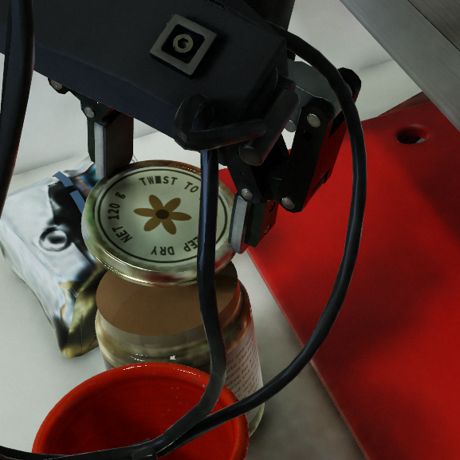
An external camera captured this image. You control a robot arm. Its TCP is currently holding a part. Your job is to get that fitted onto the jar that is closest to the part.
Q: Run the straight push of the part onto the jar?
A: No. Swing the part's back end 12° to the left and 12° further from the camera, pivoting on its lower end. Shift the part 4 mm to the left and 14 mm nearer to the camera. Then slide it straight on.
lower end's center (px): (161, 226)
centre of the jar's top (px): (166, 286)
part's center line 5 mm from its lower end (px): (162, 219)
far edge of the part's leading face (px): (152, 170)
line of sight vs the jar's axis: 51°
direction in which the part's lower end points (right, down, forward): [-0.01, 0.59, 0.80]
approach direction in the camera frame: [0.21, 0.71, 0.67]
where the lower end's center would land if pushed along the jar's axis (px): (169, 267)
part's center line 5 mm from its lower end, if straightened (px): (159, 218)
